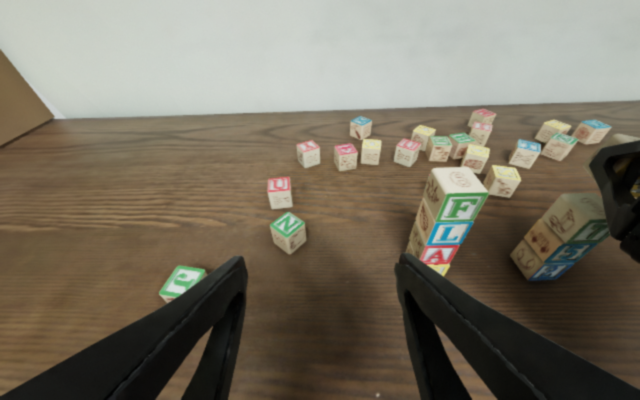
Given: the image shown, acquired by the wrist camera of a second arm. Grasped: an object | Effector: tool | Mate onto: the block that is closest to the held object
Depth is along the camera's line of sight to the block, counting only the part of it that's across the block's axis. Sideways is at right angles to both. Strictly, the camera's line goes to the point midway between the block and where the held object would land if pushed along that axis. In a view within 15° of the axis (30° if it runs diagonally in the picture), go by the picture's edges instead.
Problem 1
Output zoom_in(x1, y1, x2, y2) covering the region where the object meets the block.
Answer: zoom_in(500, 130, 640, 270)
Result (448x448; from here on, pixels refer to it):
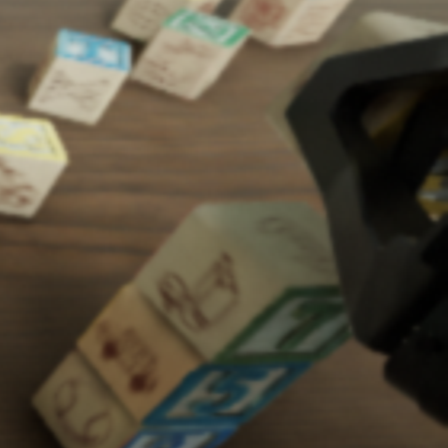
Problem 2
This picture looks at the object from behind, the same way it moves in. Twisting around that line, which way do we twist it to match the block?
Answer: Counterclockwise.
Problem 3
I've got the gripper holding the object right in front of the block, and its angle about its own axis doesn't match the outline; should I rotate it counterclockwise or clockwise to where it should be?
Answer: Rotate it 19.6° counterclockwise.
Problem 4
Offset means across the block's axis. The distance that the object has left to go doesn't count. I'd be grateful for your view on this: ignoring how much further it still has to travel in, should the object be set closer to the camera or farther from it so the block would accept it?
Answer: closer
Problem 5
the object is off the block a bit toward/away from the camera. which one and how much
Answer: away, 4.9 mm
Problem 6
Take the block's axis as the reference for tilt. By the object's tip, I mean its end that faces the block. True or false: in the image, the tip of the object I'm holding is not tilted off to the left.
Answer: False
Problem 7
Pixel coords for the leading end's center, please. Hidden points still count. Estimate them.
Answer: (354, 165)
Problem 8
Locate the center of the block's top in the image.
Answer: (299, 240)
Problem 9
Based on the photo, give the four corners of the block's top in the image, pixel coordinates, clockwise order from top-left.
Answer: (195, 202), (306, 198), (416, 282), (292, 287)
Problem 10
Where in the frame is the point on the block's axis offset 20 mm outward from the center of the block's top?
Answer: (362, 178)
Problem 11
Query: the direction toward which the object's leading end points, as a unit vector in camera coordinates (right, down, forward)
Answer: [-0.09, 0.71, 0.70]
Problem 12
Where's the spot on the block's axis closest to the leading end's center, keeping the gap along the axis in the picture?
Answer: (361, 179)
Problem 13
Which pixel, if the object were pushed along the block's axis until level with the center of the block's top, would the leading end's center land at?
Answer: (294, 227)
